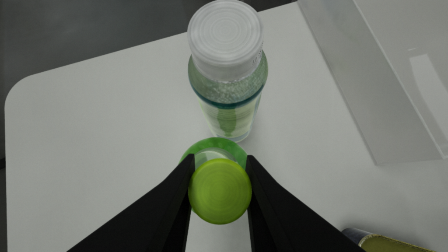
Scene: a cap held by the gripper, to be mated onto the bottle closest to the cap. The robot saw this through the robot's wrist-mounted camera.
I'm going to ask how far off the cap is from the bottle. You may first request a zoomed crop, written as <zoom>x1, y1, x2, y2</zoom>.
<zoom>160, 102, 310, 252</zoom>
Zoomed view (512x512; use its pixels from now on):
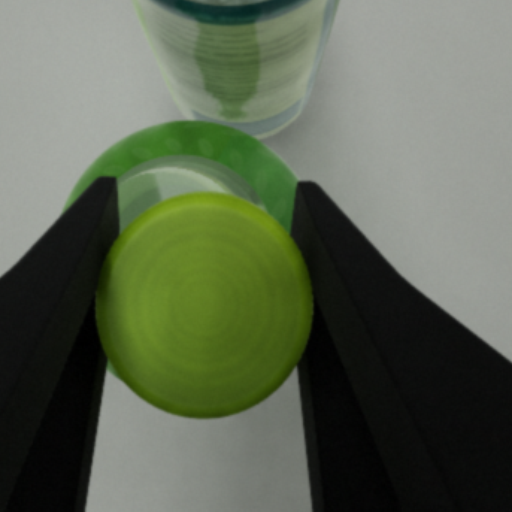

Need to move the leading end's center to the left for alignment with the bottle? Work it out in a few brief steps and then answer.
Leading end at (204, 293), bottle at (158, 248)
Gap along the axis ≈ 11.4 mm
Pushed straight on, it lands at (209, 290)
Its miss has a component of 51.1 px to the right
Scale that way ≈ 5.99 px/mm
Offset = 51.1 / 5.99 = 8.5 mm
=> yes

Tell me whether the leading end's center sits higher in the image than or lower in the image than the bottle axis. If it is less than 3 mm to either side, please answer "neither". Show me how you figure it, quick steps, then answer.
Leading end at (204, 293), bottle at (158, 248)
Gap along the axis ≈ 11.4 mm
Pushed straight on, it lands at (209, 290)
Its miss has a component of 42.5 px toward the bottom of the picture
Scale that way ≈ 6.22 px/mm
Offset = 42.5 / 6.22 = 6.8 mm
=> lower

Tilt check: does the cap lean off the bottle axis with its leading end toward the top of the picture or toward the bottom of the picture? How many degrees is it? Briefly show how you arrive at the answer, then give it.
Leading end at (204, 293)
10 mm back along its center line: (204, 302)
If it were straight, that would be at (199, 296)
The difference has a component of 6.3 px toward the bottom of the picture
At about 7.7 px/mm, that's 6.3 / 7.7 = 0.8 mm
Its rear end leans asin(0.8 / 10) = 5° that way, so its leading end points toward the top of the picture
=> up, 5°

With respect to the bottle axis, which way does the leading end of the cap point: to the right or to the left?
left

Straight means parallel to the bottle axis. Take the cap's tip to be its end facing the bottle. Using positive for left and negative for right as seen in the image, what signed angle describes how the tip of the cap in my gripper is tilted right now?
4°

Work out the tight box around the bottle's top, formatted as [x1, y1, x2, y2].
[82, 171, 234, 328]

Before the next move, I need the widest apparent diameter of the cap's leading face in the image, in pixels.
210 px

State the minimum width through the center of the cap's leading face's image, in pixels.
202 px

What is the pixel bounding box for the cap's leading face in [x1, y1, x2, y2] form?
[103, 191, 305, 400]

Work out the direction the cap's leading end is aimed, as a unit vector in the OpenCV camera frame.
[-0.01, 0.17, 0.99]

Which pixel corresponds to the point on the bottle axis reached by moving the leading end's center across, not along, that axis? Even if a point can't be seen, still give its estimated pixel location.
(149, 246)
